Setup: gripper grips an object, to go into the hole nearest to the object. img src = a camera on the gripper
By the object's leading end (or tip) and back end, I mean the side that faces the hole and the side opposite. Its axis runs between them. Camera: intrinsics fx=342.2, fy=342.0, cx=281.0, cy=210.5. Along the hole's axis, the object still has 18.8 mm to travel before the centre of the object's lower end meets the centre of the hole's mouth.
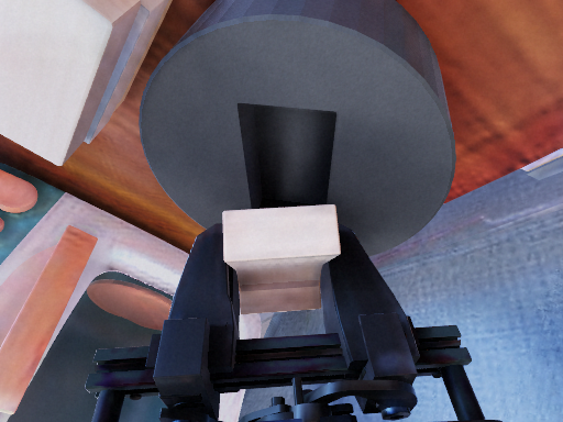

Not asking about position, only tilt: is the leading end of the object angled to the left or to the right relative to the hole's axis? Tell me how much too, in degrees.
18 degrees left
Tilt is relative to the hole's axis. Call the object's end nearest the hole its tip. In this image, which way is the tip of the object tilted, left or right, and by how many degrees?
Left, 18 degrees
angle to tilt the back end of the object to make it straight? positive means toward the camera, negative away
+25°
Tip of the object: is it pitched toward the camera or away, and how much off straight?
Toward, 25°
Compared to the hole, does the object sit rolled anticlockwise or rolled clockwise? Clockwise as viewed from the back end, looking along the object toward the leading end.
Clockwise
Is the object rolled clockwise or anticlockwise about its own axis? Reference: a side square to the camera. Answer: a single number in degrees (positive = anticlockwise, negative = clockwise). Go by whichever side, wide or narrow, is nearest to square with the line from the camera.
-2
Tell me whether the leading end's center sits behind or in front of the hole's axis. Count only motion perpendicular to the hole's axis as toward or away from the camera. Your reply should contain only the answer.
Behind
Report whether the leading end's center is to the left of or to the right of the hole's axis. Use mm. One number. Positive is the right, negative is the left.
+1.0
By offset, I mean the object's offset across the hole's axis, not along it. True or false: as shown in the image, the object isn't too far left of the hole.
True
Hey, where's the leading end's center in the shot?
[277, 228]
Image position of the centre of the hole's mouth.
[287, 180]
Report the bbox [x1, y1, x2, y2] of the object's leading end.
[222, 203, 336, 244]
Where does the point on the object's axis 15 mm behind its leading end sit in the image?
[280, 272]
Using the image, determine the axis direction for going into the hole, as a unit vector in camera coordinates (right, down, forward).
[0.19, -0.75, 0.64]
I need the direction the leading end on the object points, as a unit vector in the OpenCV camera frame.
[-0.07, -0.97, 0.24]
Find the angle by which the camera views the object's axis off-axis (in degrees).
79
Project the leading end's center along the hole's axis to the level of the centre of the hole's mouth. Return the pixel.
[287, 190]
